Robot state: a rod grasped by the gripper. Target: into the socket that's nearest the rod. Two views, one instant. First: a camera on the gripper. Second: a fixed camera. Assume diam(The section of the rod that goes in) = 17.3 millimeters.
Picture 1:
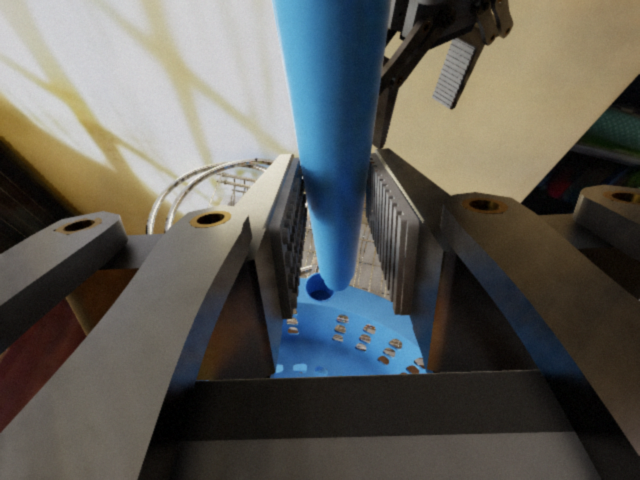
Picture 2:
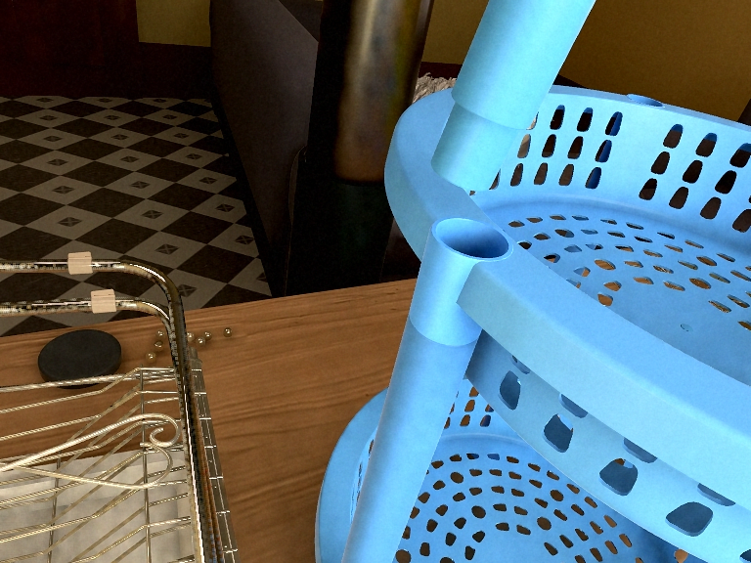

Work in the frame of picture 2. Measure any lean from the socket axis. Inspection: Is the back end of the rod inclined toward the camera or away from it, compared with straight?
The back end is inclined 3° away from the camera.
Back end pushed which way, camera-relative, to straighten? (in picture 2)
Toward the camera.
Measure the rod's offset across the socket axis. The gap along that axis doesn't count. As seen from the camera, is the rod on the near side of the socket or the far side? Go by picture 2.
far
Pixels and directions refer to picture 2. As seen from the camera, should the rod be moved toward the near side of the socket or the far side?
near
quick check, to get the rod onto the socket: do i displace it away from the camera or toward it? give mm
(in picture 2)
toward the camera, 6.7 mm
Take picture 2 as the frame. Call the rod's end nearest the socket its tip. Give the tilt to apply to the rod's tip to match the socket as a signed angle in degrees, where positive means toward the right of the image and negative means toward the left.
+8°
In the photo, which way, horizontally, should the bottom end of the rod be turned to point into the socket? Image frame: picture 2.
Right
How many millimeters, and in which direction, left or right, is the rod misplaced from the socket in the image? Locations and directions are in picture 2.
7.9 mm, left
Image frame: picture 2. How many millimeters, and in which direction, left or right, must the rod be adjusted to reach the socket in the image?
7.9 mm, right
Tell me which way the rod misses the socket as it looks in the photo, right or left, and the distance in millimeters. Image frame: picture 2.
Left, 7.9 millimeters
